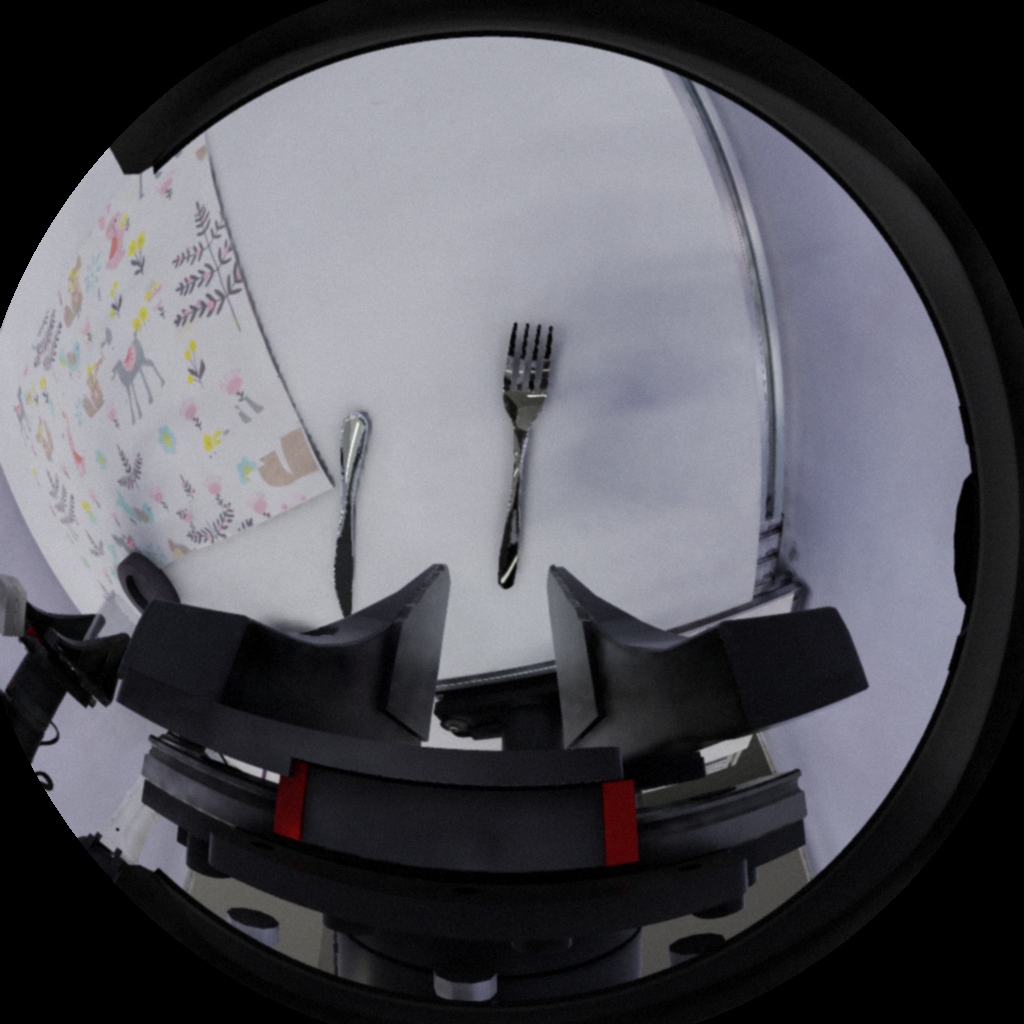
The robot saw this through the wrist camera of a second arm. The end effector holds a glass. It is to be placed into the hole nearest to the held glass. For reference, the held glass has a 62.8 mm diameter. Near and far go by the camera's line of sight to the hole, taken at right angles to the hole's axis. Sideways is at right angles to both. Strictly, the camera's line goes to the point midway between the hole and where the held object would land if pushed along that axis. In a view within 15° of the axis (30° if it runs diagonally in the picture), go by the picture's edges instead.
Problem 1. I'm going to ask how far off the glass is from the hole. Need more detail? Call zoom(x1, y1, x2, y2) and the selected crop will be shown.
zoom(90, 560, 190, 660)
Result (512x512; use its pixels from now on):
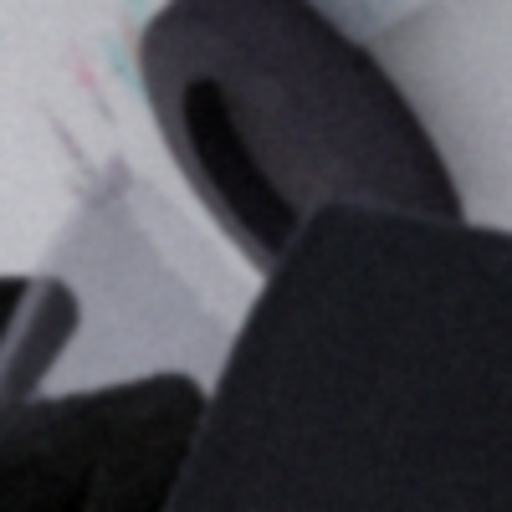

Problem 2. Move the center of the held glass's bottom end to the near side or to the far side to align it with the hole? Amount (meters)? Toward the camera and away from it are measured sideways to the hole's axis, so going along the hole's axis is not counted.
Can't tell exactly from this view: somewhere between 0.000 m and 0.016 m to the far side. I'd look again from closer, or from another side.

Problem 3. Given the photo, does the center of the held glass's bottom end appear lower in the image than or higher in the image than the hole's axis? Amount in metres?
0.002 m higher

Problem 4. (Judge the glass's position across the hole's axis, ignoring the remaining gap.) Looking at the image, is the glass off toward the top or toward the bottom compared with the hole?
It's off toward the top of the image.

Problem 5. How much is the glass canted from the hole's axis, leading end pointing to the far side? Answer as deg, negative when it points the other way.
-7.3

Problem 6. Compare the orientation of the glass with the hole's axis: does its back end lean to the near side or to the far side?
far side

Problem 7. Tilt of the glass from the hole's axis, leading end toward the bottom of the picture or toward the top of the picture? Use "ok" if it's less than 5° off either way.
ok

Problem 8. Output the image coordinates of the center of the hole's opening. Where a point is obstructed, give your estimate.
[270, 191]

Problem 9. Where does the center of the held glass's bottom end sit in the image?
[196, 261]

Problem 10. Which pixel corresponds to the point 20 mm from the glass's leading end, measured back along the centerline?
[148, 323]

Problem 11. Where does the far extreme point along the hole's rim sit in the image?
[241, 223]

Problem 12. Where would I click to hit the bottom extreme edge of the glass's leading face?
[287, 360]

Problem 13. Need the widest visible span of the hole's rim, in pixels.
270

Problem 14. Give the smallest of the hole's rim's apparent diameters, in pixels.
91

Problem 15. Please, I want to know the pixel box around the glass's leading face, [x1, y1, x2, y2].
[109, 156, 290, 360]

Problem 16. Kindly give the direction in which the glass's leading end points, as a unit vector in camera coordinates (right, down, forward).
[0.10, -0.56, 0.82]

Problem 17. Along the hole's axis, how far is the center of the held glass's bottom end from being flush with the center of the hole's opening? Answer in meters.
0.031 m

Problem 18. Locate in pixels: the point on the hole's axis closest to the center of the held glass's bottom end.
[196, 276]

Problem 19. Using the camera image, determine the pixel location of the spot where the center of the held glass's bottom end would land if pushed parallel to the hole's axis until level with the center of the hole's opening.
[272, 175]

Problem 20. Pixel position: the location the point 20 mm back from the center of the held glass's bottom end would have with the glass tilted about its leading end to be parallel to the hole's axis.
[148, 319]
